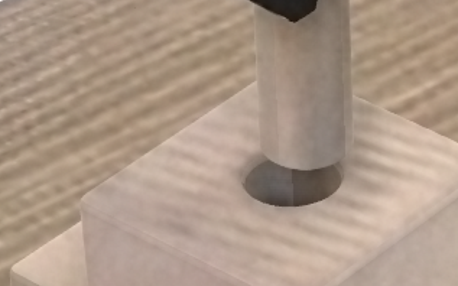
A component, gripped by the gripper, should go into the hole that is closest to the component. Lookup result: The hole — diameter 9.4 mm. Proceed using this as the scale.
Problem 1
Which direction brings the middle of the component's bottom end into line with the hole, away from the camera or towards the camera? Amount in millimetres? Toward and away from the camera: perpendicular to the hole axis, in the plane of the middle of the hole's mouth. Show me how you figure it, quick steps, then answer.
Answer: Leading end at [306, 144], hole at [292, 174]
Gap along the axis ≈ 3.4 mm
Pushed straight in, it lands at [308, 173]
Its miss has a component of 0.6 px away from the camera
Scale that way ≈ 5.84 px/mm
Offset = 0.6 / 5.84 = 0.1 mm
Answer: 0.1 mm towards

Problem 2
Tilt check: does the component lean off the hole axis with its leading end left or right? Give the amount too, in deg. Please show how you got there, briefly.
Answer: Leading end at [306, 144]
10 mm back along its center line: [303, 59]
If it were straight, that would be at [301, 59]
The difference has a component of 1.9 px right
At about 10.37 px/mm, that's 1.9 / 10.37 = 0.2 mm
Its upper end leans asin(0.2 / 10) = 1° that way, so its leading end points left
Answer: 1° left
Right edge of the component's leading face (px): [354, 142]
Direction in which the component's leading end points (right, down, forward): [0.03, 0.83, 0.55]
